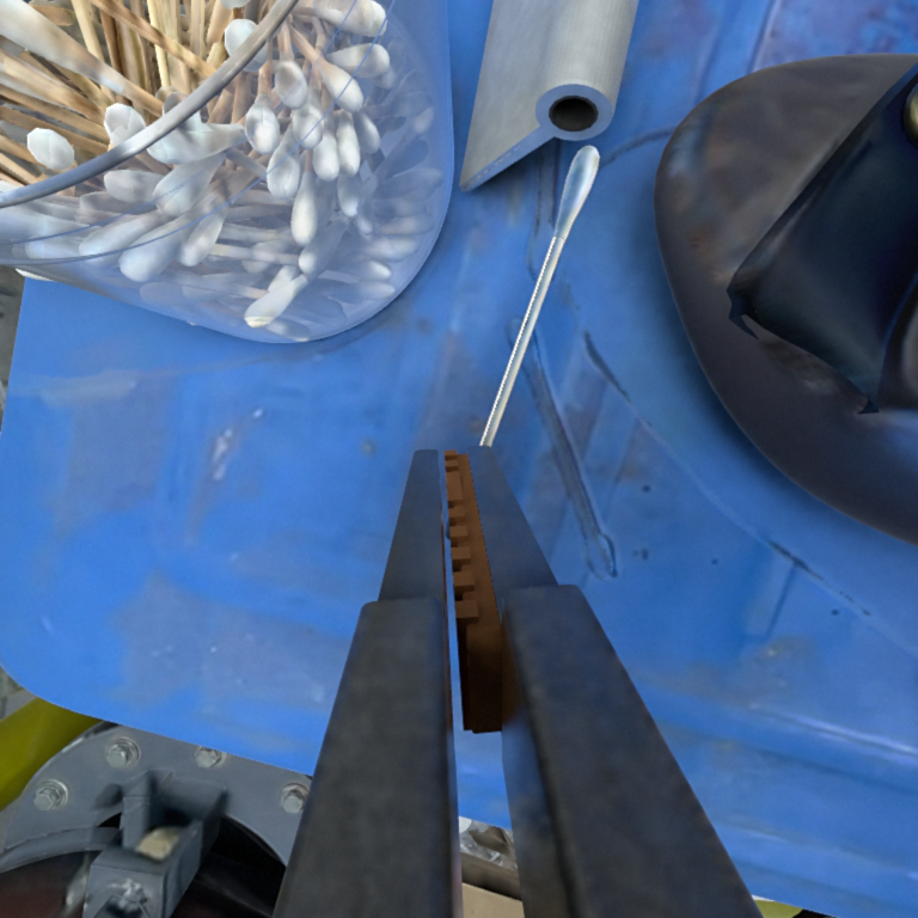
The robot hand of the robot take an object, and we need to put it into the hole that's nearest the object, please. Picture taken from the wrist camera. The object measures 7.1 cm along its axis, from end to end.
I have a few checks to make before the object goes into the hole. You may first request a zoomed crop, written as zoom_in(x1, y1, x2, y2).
zoom_in(440, 50, 770, 380)
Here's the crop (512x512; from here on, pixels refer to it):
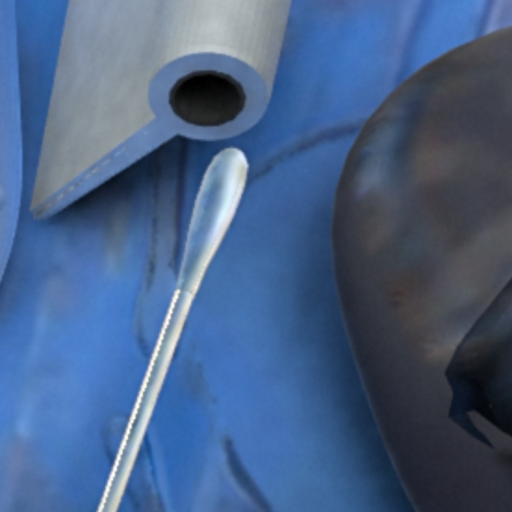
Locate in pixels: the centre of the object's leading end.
(234, 152)
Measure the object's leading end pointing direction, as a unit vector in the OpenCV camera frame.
[0.32, -0.94, -0.13]
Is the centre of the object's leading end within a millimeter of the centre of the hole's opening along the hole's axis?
No
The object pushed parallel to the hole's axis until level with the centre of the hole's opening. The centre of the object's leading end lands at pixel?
(247, 94)
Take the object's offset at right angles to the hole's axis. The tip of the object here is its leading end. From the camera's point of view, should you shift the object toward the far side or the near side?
The far side
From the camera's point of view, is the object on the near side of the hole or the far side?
The near side.
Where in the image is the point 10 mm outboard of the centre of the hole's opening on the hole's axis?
(186, 196)
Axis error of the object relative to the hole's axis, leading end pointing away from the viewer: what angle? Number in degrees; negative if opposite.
0
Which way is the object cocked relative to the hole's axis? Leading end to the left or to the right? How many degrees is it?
Right, 8°
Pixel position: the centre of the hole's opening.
(206, 100)
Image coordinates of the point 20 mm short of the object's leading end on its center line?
(168, 339)
